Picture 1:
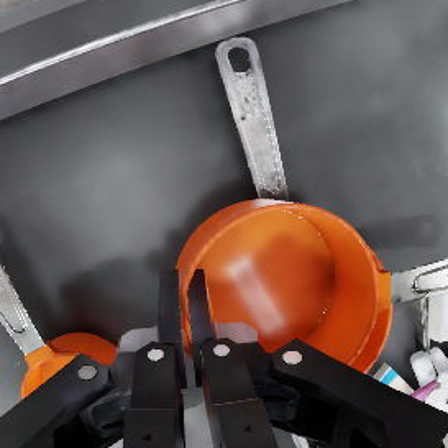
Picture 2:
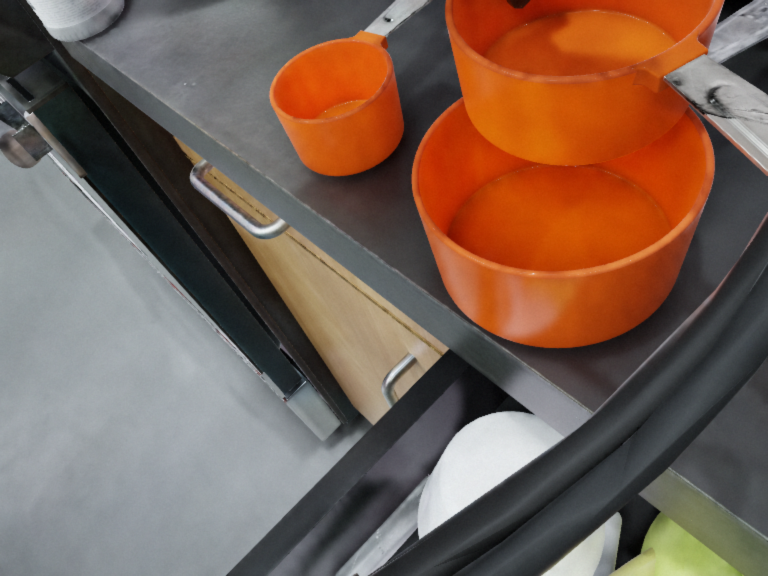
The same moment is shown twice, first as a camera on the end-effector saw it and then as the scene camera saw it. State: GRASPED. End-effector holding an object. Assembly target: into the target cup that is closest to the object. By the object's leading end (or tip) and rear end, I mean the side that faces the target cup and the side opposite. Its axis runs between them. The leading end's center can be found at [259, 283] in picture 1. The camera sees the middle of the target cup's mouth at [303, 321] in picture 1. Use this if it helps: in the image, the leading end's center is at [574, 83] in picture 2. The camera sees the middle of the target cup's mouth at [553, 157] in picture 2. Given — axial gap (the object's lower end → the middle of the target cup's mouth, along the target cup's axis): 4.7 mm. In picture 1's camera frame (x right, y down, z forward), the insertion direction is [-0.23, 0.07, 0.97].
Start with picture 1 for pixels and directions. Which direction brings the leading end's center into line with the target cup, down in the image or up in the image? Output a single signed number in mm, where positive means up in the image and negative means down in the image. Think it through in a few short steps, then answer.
Leading end at [259, 283], target cup at [303, 321]
Gap along the axis ≈ 4.7 mm
Pushed straight in, it lands at [256, 281]
Its miss has a component of 43.8 px up in the image
Scale that way ≈ 2.21 px/mm
Offset = 43.8 / 2.21 = 19.8 mm
Answer: -19.8

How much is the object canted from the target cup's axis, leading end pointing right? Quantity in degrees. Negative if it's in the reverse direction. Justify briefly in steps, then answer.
Leading end at [259, 283]
30 mm back along its center line: [282, 305]
If it were straight, that would be at [277, 303]
The difference has a component of 4.5 px right
At about 2.77 px/mm, that's 4.5 / 2.77 = 1.6 mm
Its rear end leans asin(1.6 / 30) = 3° that way, so its leading end points left
Answer: -3

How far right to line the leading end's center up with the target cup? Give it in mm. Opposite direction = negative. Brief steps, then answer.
Leading end at [259, 283], target cup at [303, 321]
Gap along the axis ≈ 4.7 mm
Pushed straight in, it lands at [256, 281]
Its miss has a component of 46.6 px left
Scale that way ≈ 2.28 px/mm
Offset = 46.6 / 2.28 = 20.4 mm
Answer: 20.4

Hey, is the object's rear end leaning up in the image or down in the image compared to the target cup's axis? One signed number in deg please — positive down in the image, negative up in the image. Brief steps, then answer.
Leading end at [259, 283]
30 mm back along its center line: [282, 305]
If it were straight, that would be at [277, 303]
The difference has a component of 2.2 px down in the image
At about 2.69 px/mm, that's 2.2 / 2.69 = 0.8 mm
Its rear end leans asin(0.8 / 30) = 2° that way, so its leading end points up in the image
Answer: 2
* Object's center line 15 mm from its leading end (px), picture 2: [575, 44]
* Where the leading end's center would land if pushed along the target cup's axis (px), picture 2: [573, 95]

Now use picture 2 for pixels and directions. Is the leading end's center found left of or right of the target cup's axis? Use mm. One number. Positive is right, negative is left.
5.7

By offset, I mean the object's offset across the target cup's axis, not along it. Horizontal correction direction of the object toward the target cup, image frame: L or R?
L
